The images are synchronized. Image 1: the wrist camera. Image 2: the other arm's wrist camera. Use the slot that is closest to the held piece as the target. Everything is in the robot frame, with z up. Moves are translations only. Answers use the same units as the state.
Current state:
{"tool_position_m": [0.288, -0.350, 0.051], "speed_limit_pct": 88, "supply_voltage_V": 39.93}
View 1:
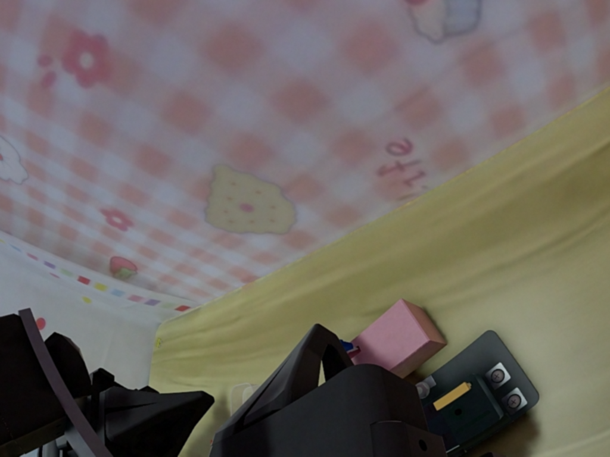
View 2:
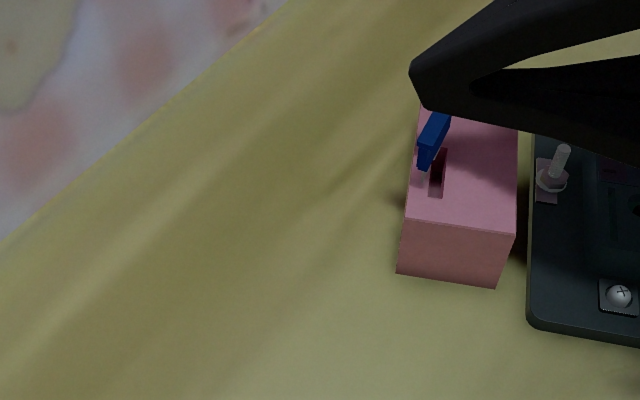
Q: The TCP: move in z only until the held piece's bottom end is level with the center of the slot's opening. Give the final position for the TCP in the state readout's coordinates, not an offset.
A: [0.288, -0.350, 0.051]
